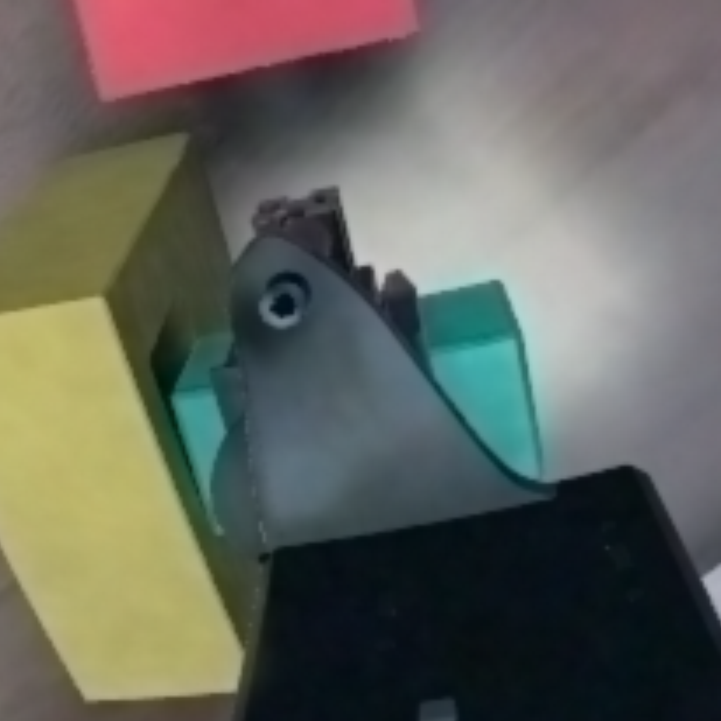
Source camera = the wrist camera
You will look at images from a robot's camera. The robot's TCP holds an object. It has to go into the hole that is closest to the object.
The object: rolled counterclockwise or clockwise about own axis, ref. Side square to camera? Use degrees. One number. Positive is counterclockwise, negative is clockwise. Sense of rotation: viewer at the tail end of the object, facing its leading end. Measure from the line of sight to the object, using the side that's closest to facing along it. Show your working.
Across its leading end, its midline runs from (182, 362) to (223, 498)
Square to the camera, that would run from (191, 356) to (216, 510)
So it's rolled about 26° counterclockwise
=> +26
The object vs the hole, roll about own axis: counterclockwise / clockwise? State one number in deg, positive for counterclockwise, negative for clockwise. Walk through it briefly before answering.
Across its leading end, its midline runs from (182, 362) to (223, 498)
Matched to the hole, that would run from (181, 366) to (224, 494)
So it's rolled about 6° clockwise
=> -6
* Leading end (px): (203, 433)
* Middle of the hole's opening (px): (191, 395)
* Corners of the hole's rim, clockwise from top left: (178, 282), (225, 423), (206, 516), (148, 360)
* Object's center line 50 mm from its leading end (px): (471, 385)
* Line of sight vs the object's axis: 74 degrees
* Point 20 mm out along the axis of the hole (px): (295, 377)
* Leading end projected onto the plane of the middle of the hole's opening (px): (198, 433)
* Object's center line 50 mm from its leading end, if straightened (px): (470, 381)
